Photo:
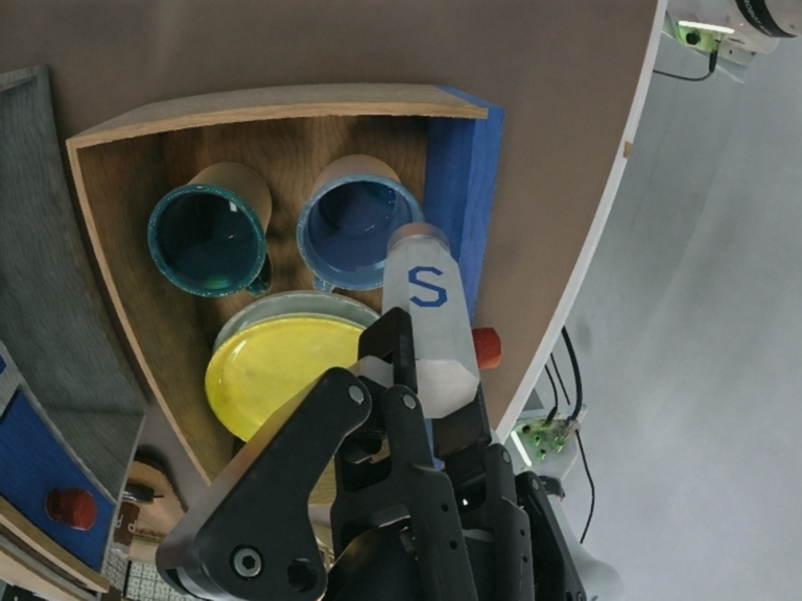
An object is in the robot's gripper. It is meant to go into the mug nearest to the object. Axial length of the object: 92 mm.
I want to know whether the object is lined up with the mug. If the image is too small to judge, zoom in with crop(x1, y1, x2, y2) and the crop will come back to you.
crop(200, 80, 560, 440)
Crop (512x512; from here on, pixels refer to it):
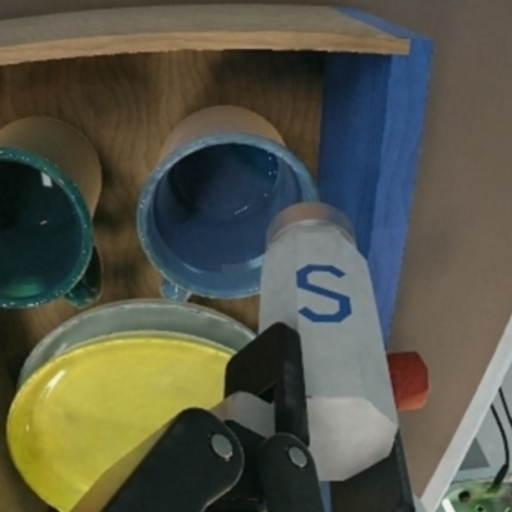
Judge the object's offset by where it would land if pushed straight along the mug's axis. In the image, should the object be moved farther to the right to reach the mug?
No
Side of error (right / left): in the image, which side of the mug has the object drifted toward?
Right
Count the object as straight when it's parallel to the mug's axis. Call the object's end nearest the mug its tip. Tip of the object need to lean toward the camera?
No
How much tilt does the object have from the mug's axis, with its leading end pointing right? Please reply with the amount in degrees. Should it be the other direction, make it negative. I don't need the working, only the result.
+8
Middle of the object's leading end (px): (310, 237)
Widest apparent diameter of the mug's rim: 168 px
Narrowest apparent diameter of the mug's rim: 149 px
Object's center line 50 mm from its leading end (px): (317, 328)
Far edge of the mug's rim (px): (249, 290)
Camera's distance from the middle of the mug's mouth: 23.8 cm
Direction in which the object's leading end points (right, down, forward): [-0.01, -0.64, 0.76]
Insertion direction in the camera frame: [-0.14, -0.58, 0.81]
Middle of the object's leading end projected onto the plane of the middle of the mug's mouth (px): (296, 201)
